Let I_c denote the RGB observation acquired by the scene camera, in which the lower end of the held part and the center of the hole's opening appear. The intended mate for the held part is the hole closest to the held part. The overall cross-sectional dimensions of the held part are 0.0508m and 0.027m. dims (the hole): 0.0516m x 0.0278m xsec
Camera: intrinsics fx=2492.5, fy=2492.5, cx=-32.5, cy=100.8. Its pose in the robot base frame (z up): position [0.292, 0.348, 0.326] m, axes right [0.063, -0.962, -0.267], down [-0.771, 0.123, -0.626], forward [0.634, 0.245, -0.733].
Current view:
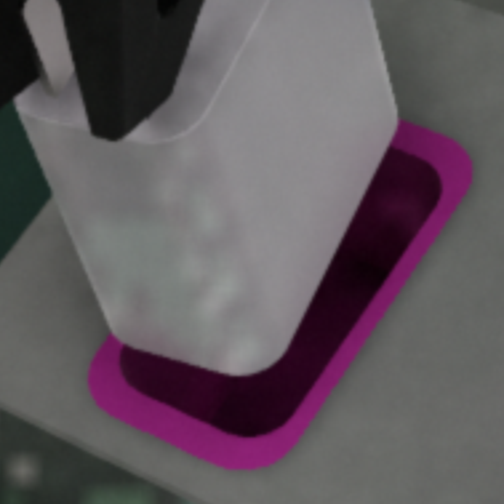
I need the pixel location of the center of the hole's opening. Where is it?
(281, 272)
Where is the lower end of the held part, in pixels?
(254, 216)
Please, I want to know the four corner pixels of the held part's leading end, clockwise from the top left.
(242, 63), (412, 99), (268, 387), (92, 337)
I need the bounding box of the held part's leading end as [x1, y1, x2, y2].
[92, 63, 412, 387]
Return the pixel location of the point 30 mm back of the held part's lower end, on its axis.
(209, 80)
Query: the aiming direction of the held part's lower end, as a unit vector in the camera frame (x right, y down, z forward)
[0.28, 0.63, 0.73]
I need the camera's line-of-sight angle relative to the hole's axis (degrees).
37°
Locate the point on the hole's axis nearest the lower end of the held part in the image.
(272, 242)
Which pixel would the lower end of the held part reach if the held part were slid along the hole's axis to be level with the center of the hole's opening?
(264, 246)
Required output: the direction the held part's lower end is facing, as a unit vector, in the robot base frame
[-0.01, -0.02, -1.00]
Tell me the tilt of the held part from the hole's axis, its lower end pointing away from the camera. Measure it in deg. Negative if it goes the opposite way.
-1
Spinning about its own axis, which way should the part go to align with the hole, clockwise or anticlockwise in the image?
It should go clockwise.
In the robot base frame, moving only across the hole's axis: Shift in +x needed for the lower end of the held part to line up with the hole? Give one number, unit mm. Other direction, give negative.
-5
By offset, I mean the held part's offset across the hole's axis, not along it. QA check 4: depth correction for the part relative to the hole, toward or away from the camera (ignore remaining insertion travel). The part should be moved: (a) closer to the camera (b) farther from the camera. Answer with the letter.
a
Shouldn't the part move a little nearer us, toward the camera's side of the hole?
Yes
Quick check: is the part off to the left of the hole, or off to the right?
It's off to the left.
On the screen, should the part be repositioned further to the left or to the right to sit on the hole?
It should be repositioned further to the right.
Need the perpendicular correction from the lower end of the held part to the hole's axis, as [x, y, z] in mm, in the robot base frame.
[-4.8, -2.4, 0.0]
